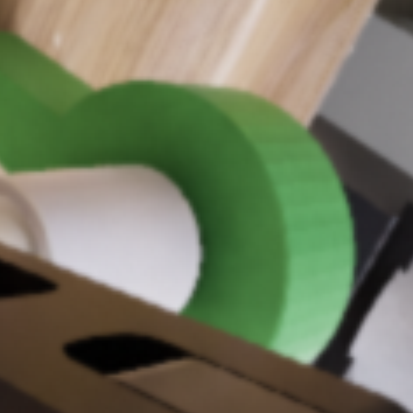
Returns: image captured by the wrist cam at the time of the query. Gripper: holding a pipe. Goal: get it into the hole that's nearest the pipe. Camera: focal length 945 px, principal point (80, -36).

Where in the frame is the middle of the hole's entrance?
(137, 245)
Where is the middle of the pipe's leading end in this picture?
(138, 243)
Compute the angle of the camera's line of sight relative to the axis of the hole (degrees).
35.4 deg
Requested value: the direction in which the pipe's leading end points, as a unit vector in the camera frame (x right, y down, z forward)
[0.68, 0.10, 0.72]
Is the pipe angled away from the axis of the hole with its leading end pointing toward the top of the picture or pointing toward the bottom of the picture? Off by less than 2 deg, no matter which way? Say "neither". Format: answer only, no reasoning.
neither
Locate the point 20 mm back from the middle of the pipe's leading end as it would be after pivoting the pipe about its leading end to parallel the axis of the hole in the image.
(82, 252)
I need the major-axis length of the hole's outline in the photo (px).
159 px
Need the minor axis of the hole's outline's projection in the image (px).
124 px
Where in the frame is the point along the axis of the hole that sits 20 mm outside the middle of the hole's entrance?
(83, 254)
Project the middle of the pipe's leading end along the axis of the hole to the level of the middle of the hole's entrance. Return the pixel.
(153, 241)
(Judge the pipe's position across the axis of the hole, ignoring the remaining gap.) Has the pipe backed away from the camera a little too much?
No
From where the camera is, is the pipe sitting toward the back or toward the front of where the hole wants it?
front
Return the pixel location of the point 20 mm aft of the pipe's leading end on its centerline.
(76, 254)
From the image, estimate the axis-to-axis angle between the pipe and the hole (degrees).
5.2 deg
